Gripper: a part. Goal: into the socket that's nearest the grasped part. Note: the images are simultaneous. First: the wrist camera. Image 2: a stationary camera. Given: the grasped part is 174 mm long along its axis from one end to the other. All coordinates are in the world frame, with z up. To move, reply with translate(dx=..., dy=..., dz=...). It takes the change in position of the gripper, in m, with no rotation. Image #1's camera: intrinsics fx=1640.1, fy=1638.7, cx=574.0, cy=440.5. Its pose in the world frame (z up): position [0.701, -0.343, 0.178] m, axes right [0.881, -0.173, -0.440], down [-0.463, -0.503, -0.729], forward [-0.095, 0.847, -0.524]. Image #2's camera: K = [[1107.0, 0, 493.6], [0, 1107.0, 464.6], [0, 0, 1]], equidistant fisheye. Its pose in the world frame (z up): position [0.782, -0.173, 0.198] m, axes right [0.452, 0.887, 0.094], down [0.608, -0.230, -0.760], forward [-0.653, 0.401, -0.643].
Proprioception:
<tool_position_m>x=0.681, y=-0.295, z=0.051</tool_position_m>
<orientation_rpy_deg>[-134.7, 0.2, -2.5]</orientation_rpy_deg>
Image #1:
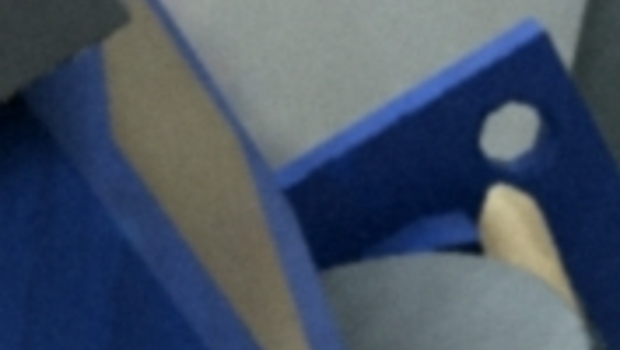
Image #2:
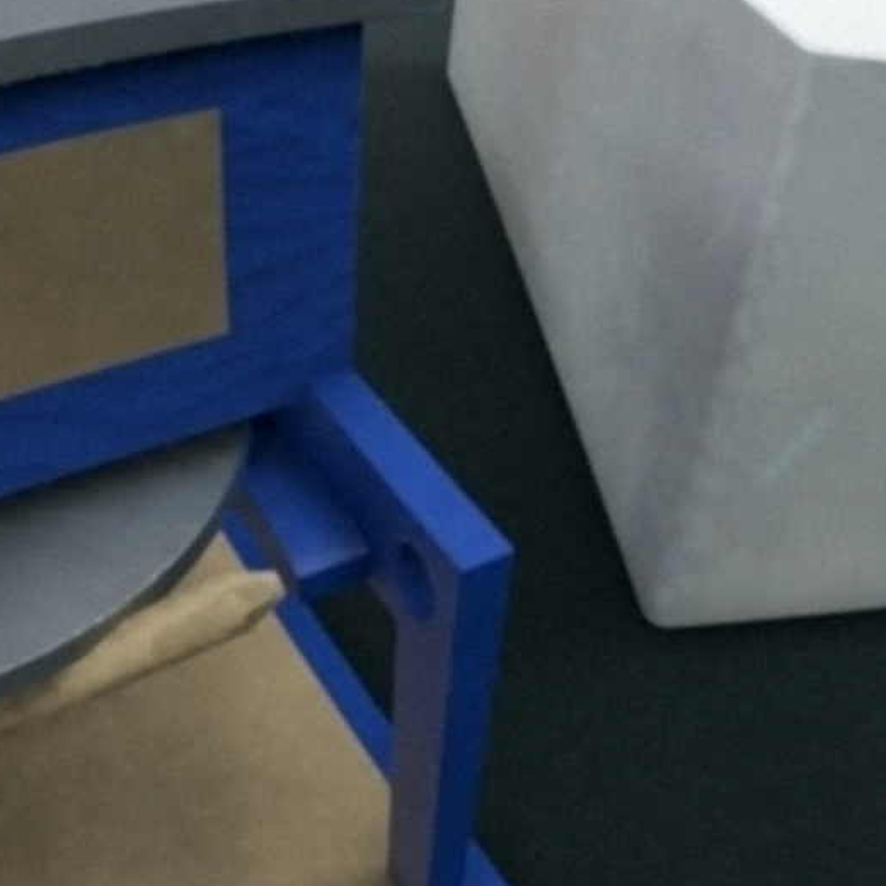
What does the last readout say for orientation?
[-134.7, 0.2, -2.5]
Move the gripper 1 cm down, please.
translate(dx=0.000, dy=0.000, dz=-0.010)
